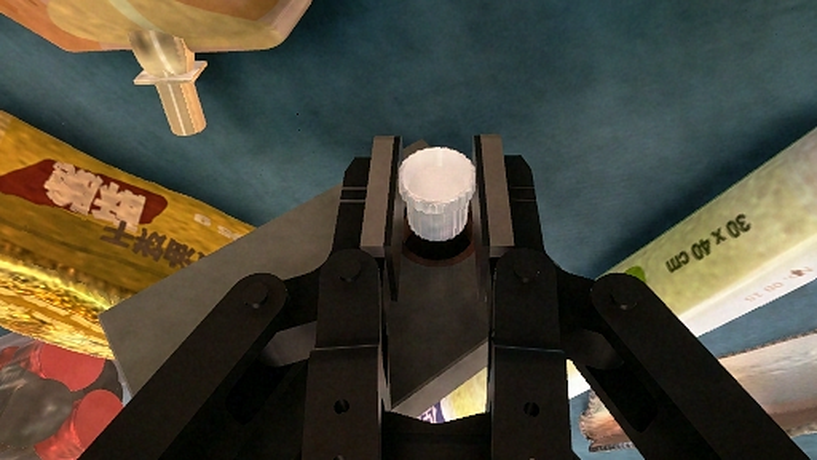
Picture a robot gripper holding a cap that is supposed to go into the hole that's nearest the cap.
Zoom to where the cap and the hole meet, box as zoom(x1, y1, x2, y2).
zoom(330, 110, 530, 310)
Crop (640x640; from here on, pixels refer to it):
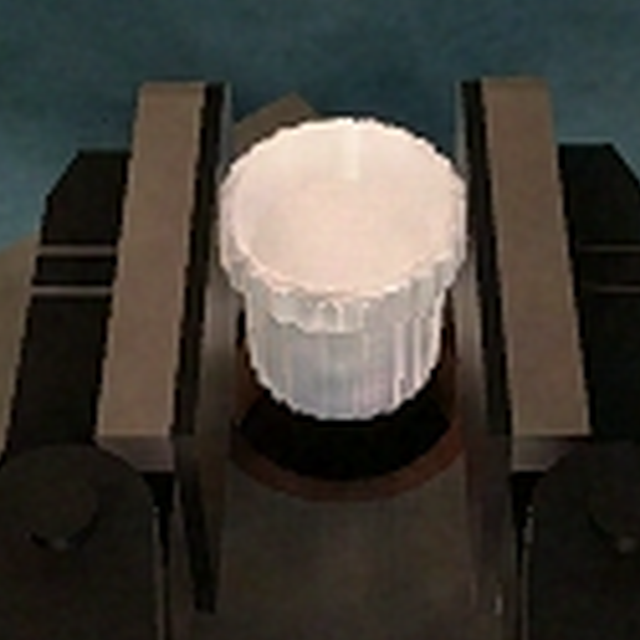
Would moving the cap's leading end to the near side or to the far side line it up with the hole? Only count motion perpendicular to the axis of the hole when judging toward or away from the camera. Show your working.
Leading end at (343, 348), hole at (342, 384)
Gap along the axis ≈ 11.3 mm
Pushed straight in, it lands at (345, 428)
Its miss has a component of 44.0 px to the near side
Scale that way ≈ 9.04 px/mm
Offset = 44.0 / 9.04 = 4.9 mm
Final answer: far side
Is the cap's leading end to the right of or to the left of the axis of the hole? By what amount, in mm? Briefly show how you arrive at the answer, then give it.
Leading end at (343, 348), hole at (342, 384)
Gap along the axis ≈ 11.3 mm
Pushed straight in, it lands at (345, 428)
Its miss has a component of 1.7 px right
Scale that way ≈ 11.28 px/mm
Offset = 1.7 / 11.28 = 0.2 mm
Final answer: right, 0.2 mm
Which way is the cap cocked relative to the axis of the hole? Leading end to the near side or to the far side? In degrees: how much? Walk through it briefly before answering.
If it were straight, the cap would be seen about 38° from end-on
It's seen about 38° from end-on
Its tail end leans 38 - 38 = 0°
Final answer: 0 degrees
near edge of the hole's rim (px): (344, 481)
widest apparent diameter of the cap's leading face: 191 px
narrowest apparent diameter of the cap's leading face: 149 px
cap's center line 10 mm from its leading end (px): (342, 269)
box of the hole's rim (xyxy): [225, 294, 460, 481]
